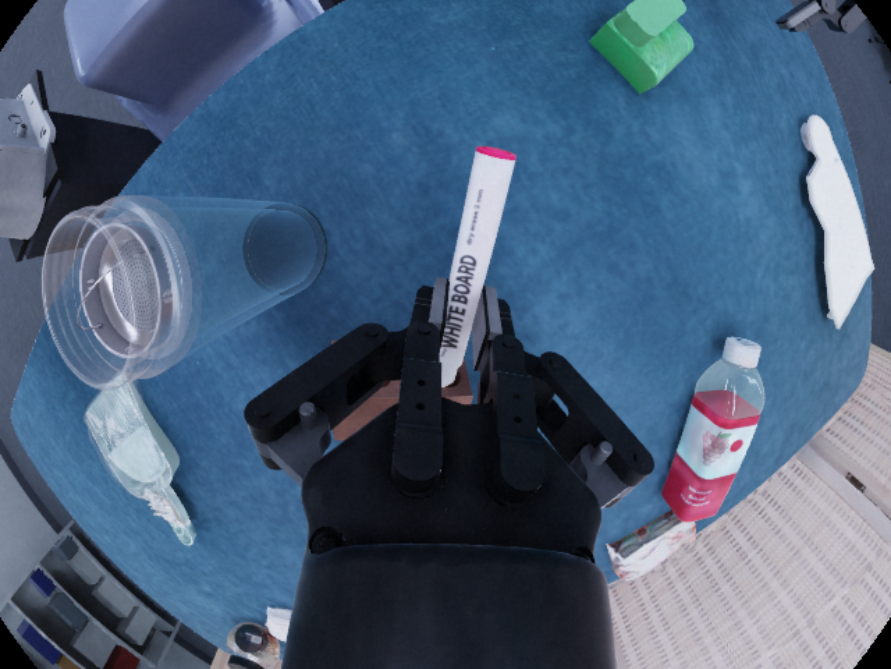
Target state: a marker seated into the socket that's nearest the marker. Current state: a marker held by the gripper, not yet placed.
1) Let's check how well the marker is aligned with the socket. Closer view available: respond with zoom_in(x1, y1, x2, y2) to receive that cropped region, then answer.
zoom_in(350, 310, 490, 450)
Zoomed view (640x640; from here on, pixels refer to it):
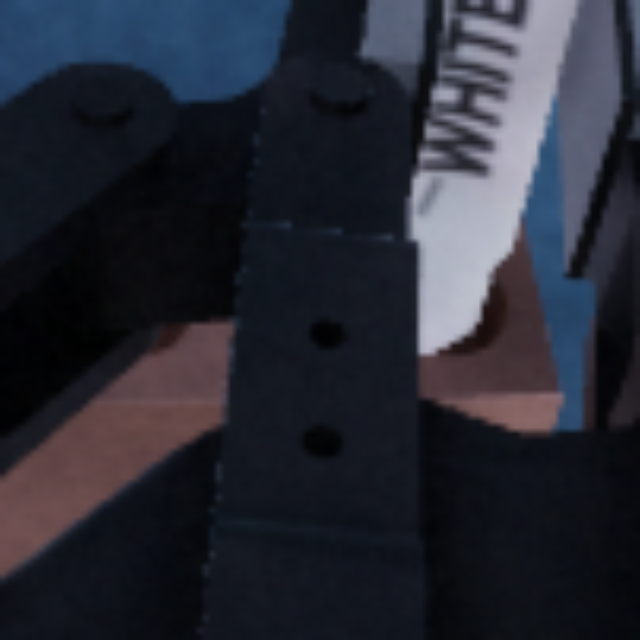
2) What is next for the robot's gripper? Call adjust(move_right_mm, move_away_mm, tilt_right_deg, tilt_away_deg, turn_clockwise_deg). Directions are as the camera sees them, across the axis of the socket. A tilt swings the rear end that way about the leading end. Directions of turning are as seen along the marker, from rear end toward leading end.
adjust(1.9, 7.3, 0, -6, 0)
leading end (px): x=420, y=337
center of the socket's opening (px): x=443, y=303
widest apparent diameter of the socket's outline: 132 px
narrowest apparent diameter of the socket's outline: 102 px
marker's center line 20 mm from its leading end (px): x=448, y=221
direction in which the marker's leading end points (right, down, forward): [-0.17, 0.77, 0.61]
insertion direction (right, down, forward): [-0.15, 0.71, 0.69]
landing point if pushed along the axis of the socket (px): x=418, y=342
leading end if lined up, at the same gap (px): x=444, y=297
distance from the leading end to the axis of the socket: 7.6 mm
